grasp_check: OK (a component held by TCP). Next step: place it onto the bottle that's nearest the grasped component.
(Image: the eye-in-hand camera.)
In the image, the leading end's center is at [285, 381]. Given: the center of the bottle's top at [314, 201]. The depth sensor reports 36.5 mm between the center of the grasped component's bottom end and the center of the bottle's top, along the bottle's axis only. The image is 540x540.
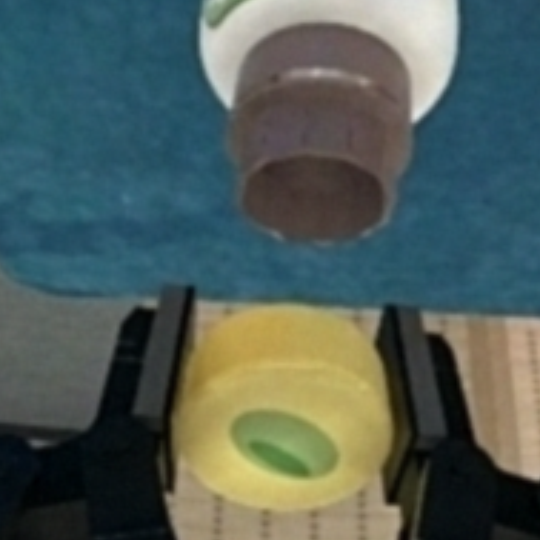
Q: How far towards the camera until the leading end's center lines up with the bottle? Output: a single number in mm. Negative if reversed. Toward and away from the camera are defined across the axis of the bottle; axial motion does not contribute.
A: 11.5
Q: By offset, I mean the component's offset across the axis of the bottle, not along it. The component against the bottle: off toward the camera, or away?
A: away
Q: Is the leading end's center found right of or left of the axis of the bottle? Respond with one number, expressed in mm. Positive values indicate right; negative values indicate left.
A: -3.3
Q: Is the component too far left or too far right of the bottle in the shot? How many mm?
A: Left, 3.3 mm
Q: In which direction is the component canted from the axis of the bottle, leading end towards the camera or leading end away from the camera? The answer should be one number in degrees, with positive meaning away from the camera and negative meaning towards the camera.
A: 27.1
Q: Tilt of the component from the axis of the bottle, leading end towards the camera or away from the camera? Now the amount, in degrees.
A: 27.1 deg away
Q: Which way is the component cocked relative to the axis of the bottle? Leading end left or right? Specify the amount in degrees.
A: 3.0 deg left
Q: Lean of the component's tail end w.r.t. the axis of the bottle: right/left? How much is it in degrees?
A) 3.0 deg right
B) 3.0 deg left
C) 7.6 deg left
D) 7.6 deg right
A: A
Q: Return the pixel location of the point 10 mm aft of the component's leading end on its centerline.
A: [285, 416]
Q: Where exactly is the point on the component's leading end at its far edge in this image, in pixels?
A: [284, 449]
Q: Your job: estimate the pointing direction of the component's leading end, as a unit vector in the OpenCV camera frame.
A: [-0.10, -0.61, 0.78]
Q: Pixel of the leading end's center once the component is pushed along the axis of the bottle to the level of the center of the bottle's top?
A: [296, 230]
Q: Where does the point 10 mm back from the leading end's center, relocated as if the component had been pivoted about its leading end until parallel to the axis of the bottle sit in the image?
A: [282, 428]
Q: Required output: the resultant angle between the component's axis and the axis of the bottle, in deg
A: 27.3
